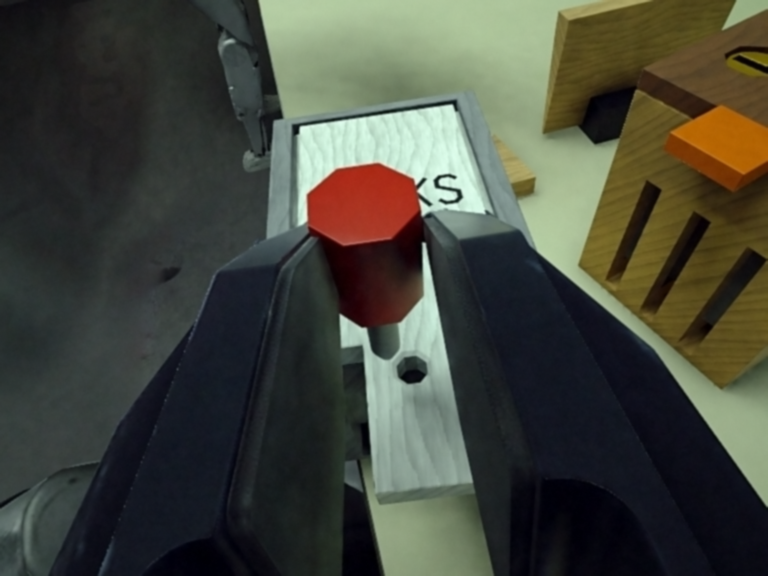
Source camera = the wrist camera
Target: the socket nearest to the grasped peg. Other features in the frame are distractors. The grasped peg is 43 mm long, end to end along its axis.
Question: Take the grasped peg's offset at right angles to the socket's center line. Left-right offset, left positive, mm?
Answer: 4.9 mm

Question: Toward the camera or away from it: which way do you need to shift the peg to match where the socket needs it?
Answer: Away

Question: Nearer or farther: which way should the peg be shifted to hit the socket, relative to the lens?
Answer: Farther

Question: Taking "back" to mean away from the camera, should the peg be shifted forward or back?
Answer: back
